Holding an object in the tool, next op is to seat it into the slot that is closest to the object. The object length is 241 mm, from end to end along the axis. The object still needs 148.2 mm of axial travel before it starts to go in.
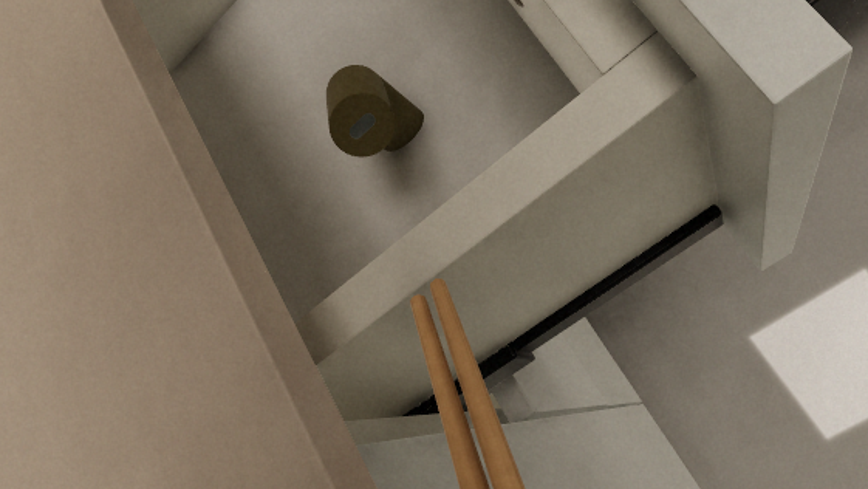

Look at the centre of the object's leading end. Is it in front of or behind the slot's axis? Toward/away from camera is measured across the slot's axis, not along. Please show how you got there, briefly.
Leading end at (427, 291), slot at (362, 126)
Gap along the axis ≈ 148.2 mm
Pushed straight in, it lands at (377, 108)
Its miss has a component of 13.3 px toward the viewer
Scale that way ≈ 2.13 px/mm
Offset = 13.3 / 2.13 = 6.2 mm
So: in front

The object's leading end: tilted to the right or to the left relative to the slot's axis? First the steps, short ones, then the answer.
Leading end at (427, 291)
50 mm back along its center line: (468, 417)
If it were straight, that would be at (461, 417)
The difference has a component of 6.7 px to the right
At about 4.46 px/mm, that's 6.7 / 4.46 = 1.5 mm
Its tail end leans asin(1.5 / 50) = 2° that way, so its leading end points to the left
So: left

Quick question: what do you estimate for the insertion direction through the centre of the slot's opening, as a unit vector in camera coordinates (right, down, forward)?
[-0.12, -0.61, 0.78]

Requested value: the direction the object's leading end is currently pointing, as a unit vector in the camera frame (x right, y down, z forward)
[-0.15, -0.61, 0.78]

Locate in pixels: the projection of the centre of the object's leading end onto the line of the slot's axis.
(401, 315)
